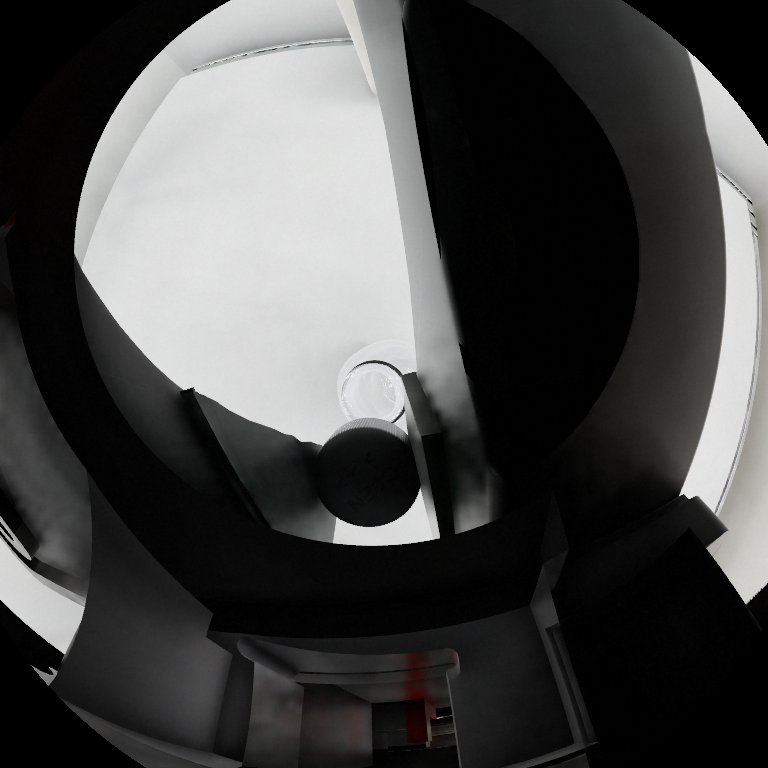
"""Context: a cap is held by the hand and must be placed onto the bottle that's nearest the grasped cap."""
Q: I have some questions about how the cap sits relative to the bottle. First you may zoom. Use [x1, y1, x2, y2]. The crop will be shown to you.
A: [240, 290, 490, 540]
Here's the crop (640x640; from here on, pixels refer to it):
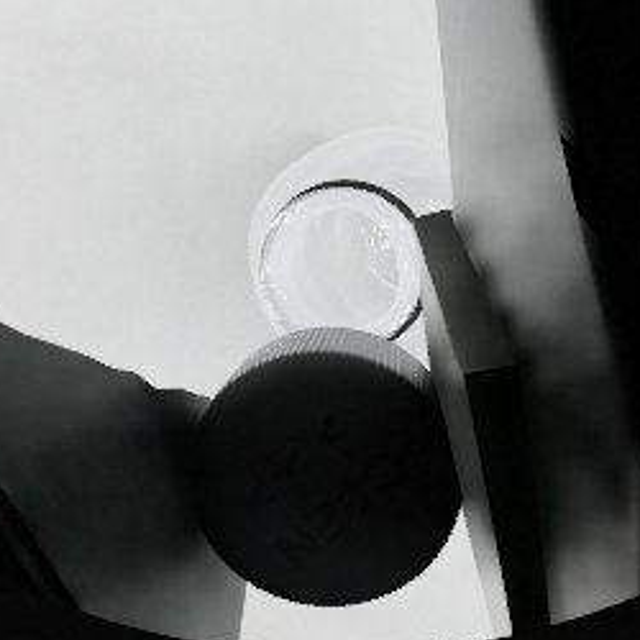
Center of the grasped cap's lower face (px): (332, 447)
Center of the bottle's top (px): (329, 274)
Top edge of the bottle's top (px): (329, 195)
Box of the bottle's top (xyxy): [254, 196, 408, 352]
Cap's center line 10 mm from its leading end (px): (325, 477)
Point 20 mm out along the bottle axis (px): (301, 286)
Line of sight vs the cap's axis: 19.4°
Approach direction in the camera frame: [0.14, -0.04, 0.99]
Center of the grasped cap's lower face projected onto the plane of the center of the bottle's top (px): (369, 391)
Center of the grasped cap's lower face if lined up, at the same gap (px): (279, 295)

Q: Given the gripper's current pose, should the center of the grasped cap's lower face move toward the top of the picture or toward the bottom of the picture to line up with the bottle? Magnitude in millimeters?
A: Up, 18 mm

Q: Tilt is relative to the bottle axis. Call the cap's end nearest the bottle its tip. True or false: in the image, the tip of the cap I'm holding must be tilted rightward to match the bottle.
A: True

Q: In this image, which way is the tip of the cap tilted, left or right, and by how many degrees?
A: Left, 6.2 degrees

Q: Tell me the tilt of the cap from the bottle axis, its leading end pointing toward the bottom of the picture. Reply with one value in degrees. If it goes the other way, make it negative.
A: -1.8
